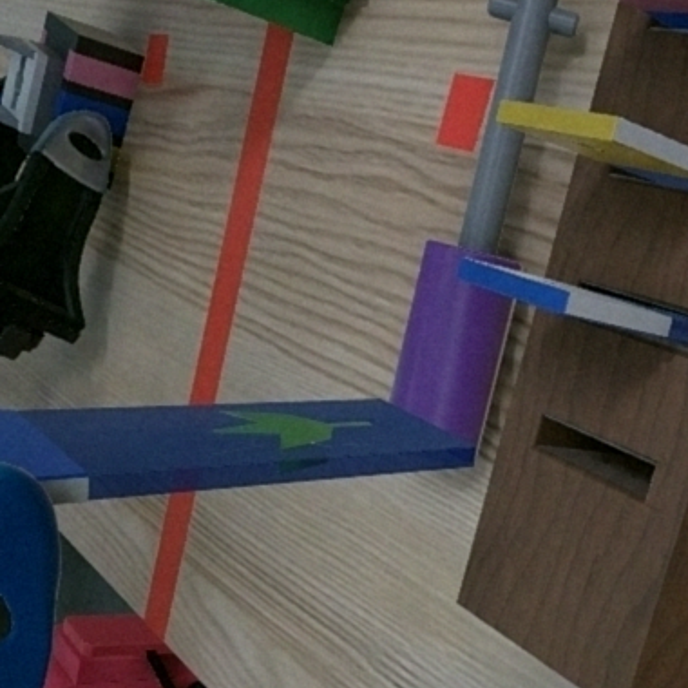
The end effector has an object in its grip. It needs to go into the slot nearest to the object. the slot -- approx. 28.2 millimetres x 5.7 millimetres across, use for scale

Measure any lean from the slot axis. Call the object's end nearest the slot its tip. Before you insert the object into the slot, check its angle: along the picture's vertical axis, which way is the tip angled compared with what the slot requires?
Up

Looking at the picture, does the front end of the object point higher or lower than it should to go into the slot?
higher

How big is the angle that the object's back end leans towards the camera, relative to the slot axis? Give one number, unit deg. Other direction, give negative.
-1

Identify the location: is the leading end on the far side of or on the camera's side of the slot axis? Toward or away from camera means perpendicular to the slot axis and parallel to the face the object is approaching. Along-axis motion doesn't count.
Far side

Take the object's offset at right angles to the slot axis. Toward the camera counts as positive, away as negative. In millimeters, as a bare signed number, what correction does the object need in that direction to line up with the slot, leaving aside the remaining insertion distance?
4.9
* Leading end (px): (425, 431)
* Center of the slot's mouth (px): (589, 454)
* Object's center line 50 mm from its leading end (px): (82, 450)
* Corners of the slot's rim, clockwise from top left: (539, 411), (654, 462), (643, 501), (530, 446)
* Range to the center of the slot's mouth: 18.5 cm
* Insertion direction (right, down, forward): [0.71, 0.06, 0.70]
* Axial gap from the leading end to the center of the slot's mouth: 30.3 mm
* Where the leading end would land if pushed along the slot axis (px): (569, 447)
